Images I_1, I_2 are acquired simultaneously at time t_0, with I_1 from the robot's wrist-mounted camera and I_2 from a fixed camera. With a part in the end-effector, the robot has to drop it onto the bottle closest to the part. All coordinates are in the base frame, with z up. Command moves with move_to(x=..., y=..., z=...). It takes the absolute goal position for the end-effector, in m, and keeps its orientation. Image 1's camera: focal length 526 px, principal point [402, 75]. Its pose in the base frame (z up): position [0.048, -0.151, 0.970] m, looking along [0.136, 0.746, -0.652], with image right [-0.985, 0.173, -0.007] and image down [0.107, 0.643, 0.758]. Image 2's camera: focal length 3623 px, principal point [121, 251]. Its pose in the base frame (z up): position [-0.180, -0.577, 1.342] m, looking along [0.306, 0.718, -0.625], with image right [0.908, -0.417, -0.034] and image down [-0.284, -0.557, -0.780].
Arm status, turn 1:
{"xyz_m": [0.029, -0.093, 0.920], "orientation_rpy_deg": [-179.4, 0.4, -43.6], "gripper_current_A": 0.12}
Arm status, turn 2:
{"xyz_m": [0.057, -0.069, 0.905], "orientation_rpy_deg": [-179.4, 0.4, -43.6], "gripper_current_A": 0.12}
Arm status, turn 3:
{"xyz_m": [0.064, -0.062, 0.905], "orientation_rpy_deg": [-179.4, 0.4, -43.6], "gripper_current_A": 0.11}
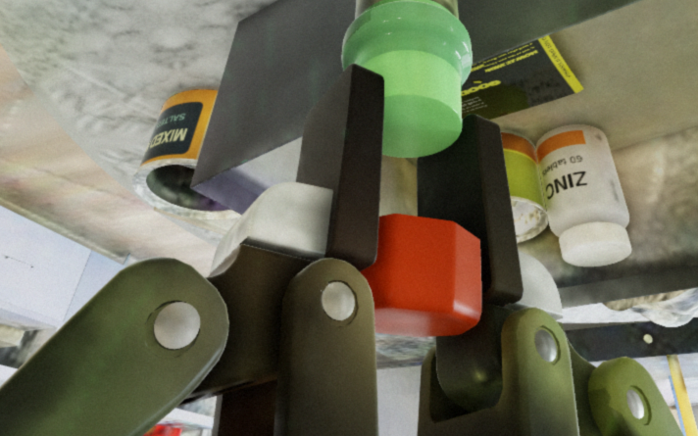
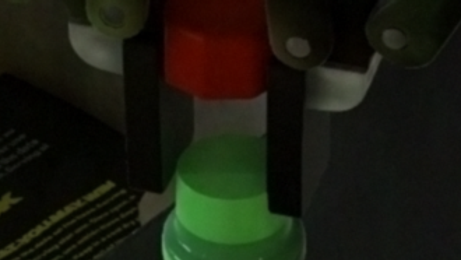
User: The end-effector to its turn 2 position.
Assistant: move_to(x=0.057, y=-0.069, z=0.905)
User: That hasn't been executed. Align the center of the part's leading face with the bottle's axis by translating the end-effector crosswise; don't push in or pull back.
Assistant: move_to(x=0.064, y=-0.065, z=0.905)
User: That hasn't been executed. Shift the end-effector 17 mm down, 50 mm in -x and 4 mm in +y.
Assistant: move_to(x=0.014, y=-0.058, z=0.888)
